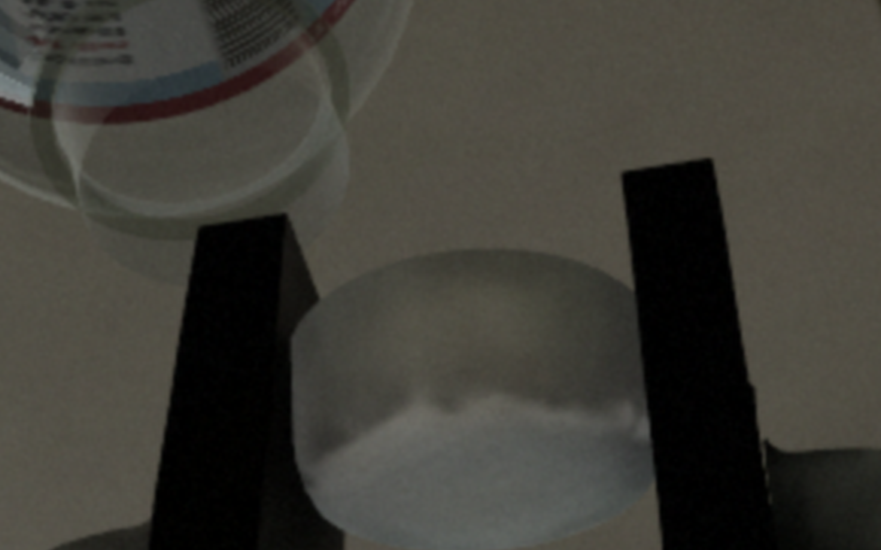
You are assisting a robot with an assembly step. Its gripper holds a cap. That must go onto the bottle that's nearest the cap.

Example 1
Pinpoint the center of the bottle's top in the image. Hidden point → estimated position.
[217, 181]
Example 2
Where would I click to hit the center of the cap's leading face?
[473, 348]
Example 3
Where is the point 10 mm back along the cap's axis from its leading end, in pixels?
[481, 464]
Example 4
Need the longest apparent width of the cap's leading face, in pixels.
369 px
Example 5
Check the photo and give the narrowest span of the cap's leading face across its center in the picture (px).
188 px
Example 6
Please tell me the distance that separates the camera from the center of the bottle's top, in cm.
13.2 cm
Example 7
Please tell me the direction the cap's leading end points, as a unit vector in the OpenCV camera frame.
[-0.07, -0.86, 0.51]
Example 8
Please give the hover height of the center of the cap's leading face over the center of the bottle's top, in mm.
21.2 mm
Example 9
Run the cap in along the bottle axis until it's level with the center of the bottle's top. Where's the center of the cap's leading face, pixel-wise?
[399, 188]
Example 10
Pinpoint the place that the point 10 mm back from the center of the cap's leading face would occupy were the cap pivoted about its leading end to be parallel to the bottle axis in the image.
[514, 438]
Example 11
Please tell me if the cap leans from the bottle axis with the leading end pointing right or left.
Right
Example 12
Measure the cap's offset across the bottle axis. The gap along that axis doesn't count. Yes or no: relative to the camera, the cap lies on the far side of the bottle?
Yes
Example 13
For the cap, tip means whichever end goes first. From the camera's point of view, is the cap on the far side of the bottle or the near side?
The far side
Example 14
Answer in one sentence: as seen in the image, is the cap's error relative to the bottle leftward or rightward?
Its error is rightward.
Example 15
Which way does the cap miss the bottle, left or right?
right
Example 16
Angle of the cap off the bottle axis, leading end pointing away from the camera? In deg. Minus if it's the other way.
-13
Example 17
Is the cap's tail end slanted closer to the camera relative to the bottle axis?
No
